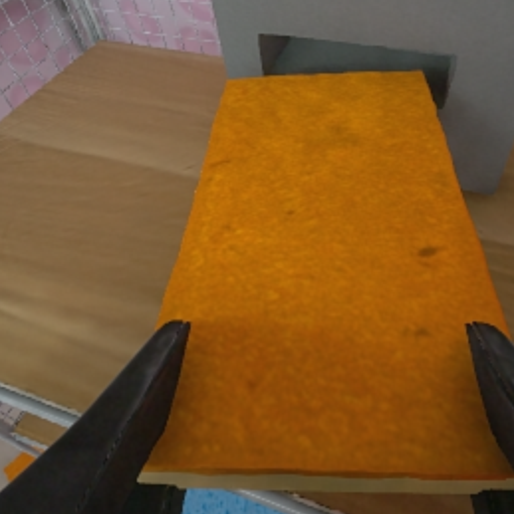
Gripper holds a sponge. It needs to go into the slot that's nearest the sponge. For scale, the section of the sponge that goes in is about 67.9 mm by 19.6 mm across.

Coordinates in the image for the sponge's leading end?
[323, 92]
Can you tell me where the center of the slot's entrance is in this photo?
[351, 70]
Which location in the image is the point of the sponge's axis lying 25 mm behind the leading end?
[324, 138]
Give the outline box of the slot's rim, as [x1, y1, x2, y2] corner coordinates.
[256, 30, 458, 110]
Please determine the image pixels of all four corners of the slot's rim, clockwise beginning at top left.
[256, 30], [458, 55], [446, 110], [264, 82]
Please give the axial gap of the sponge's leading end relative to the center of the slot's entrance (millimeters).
12
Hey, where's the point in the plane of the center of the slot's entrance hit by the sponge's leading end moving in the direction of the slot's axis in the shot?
[332, 74]
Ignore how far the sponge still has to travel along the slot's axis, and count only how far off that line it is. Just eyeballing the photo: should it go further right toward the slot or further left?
It should go further right.
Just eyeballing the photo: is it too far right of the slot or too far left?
It's too far left.
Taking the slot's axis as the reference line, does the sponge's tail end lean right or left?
Right
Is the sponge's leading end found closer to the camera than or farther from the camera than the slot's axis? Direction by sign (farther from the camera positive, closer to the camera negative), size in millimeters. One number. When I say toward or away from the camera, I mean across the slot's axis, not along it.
5
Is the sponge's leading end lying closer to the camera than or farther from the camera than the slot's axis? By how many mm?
5 mm farther
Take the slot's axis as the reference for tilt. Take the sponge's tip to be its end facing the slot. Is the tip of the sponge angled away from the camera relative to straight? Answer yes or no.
yes
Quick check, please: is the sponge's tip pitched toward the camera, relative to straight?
No
